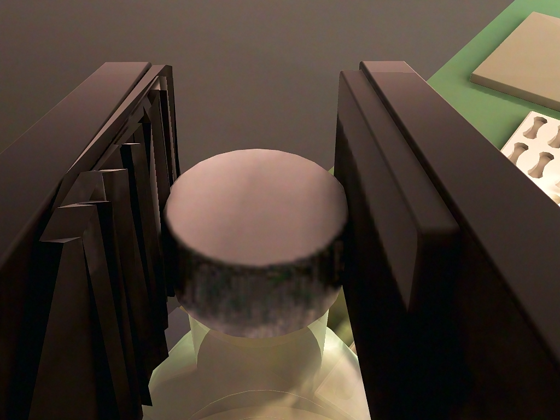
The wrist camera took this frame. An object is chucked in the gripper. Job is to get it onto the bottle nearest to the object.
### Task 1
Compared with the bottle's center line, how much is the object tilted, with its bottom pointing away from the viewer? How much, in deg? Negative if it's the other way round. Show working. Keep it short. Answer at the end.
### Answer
Bottom at [257, 272]
10 mm back along its center line: [257, 221]
If it were straight, that would be at [256, 223]
The difference has a component of 2.2 px away from the viewer
At about 5.2 px/mm, that's 2.2 / 5.2 = 0.4 mm
Its tail end leans asin(0.4 / 10) = 2° that way, so its bottom points toward the viewer
Answer: -2
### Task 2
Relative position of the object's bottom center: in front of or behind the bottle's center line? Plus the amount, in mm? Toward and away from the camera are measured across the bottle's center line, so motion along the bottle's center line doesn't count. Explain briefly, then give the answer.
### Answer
Bottom at [257, 272], bottle at [258, 284]
Gap along the axis ≈ 3.1 mm
Pushed straight on, it lands at [257, 285]
Its miss has a component of 0.9 px toward the viewer
Scale that way ≈ 5.19 px/mm
Offset = 0.9 / 5.19 = 0.2 mm
Answer: in front, 0.2 mm
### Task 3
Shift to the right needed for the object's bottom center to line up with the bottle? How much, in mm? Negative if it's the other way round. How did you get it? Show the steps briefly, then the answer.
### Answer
Bottom at [257, 272], bottle at [258, 284]
Gap along the axis ≈ 3.1 mm
Pushed straight on, it lands at [257, 285]
Its miss has a component of 0.4 px to the left
Scale that way ≈ 6.62 px/mm
Offset = 0.4 / 6.62 = 0.1 mm
Answer: +0.1
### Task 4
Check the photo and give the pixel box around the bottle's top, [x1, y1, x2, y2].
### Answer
[184, 233, 331, 347]
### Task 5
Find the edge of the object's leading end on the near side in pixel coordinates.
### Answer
[258, 343]
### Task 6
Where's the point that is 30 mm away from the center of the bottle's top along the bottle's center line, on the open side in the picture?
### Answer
[255, 117]
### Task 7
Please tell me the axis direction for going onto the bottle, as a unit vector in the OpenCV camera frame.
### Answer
[-0.02, 0.73, 0.68]
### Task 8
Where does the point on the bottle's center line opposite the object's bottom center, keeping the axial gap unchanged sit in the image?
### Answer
[258, 271]
